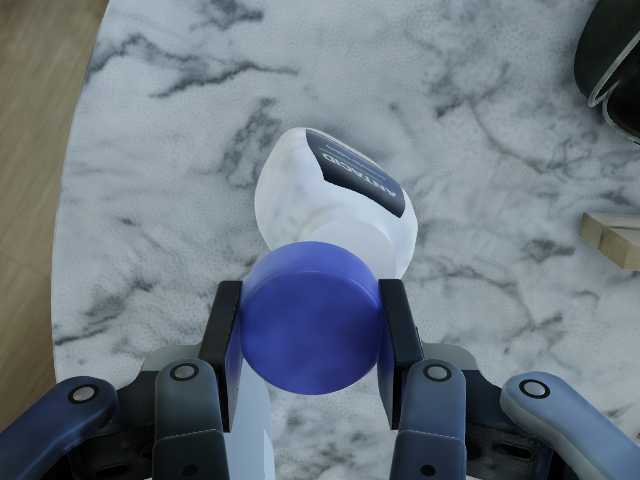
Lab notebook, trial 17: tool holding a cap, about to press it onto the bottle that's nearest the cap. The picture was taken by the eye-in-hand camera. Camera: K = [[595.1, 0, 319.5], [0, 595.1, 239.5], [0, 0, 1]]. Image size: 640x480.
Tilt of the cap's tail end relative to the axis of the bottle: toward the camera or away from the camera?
away
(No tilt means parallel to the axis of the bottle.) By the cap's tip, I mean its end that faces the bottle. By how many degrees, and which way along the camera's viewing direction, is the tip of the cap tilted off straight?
4° toward the camera
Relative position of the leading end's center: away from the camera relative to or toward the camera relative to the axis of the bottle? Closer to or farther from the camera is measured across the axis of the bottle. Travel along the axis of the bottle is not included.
toward
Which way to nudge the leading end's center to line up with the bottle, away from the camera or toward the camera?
away
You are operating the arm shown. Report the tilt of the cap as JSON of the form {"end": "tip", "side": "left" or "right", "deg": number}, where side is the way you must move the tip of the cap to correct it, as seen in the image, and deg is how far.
{"end": "tip", "side": "left", "deg": 2}
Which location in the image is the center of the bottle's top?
(346, 267)
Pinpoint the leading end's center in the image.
(311, 305)
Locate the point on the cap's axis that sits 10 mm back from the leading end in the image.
(311, 324)
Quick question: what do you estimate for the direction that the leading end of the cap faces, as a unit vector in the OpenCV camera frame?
[-0.01, -0.40, 0.92]
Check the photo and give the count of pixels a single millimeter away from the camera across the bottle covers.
2.7
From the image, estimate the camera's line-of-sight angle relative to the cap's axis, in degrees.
30°
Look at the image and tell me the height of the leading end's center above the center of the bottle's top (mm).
41 mm
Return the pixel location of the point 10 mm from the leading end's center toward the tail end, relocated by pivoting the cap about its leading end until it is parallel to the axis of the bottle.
(312, 322)
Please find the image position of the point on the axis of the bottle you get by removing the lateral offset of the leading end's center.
(357, 323)
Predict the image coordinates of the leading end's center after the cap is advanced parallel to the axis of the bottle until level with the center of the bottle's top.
(309, 253)
